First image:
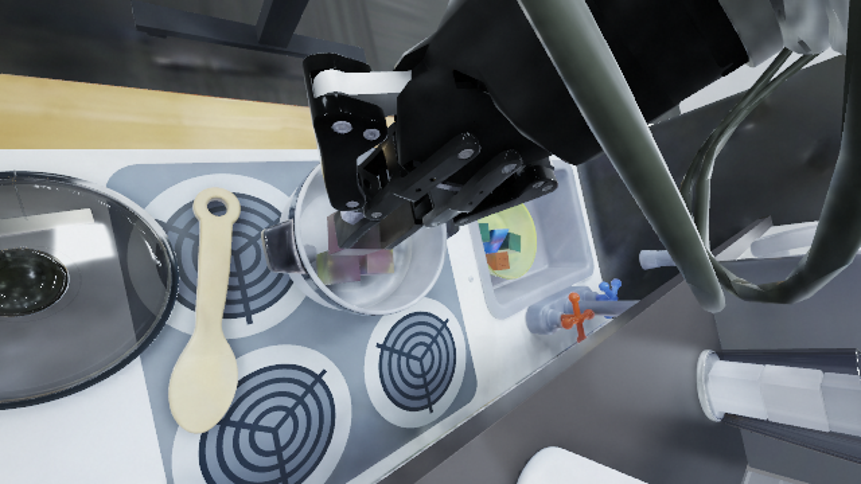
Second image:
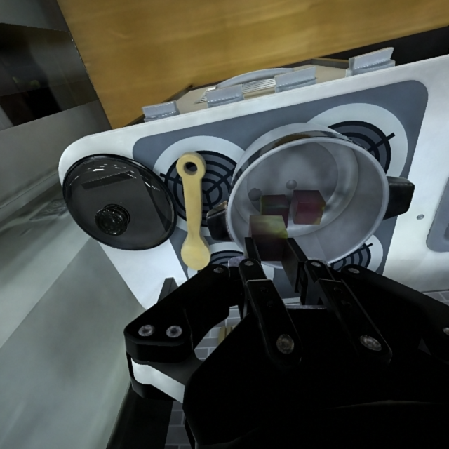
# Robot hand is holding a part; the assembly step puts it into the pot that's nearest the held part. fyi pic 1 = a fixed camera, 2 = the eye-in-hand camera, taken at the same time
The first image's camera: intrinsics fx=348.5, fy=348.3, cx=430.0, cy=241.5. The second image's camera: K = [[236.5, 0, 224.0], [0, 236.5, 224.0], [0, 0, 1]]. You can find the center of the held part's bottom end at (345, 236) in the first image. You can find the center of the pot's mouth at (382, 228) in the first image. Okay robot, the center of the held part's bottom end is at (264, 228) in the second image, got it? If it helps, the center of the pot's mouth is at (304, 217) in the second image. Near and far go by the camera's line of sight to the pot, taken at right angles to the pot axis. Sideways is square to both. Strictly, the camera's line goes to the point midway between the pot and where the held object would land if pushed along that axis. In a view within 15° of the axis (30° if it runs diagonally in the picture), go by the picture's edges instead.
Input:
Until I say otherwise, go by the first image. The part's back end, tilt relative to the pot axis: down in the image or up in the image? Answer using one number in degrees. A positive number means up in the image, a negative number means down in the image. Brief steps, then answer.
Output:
Leading end at (345, 236)
10 mm back along its center line: (352, 233)
If it were straight, that would be at (352, 233)
The difference has a component of 0.4 px up in the image
At about 1.57 px/mm, that's 0.4 / 1.57 = 0.3 mm
Its back end leans asin(0.3 / 10) = 2° that way, so its leading end points down in the image
Final answer: 2
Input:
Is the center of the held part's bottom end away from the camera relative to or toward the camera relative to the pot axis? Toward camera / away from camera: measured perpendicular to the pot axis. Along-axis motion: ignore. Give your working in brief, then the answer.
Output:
The first image: leading end at (345, 236), pot at (382, 228)
The second image: leading end at (264, 228), pot at (304, 217)
Let g be the gap along the axis, d the offset away from the first image's camera, and s the offset downward in the first image
s ≈ -3.6 mm
In the first image it looks -24.5 mm out along the axis: 0.53 g + 0.85 d + 0.01 s = -24.5
In the second image it looks -31.6 mm across the axis (right is positive): 0.99 d - 0.12 s = -31.6
Solving: g = 5.7 mm, d = -32.4 mm
Final answer: Toward
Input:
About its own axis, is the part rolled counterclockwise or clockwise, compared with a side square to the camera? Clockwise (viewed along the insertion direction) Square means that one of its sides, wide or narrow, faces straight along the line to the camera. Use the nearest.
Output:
Clockwise
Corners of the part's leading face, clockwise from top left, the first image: (326, 216), (361, 219), (364, 255), (328, 255)
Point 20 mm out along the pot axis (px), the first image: (397, 223)
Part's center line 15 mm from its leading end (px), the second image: (266, 239)
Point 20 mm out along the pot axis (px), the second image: (310, 232)
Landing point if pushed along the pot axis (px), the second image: (263, 224)
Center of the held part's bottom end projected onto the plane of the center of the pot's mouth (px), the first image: (342, 237)
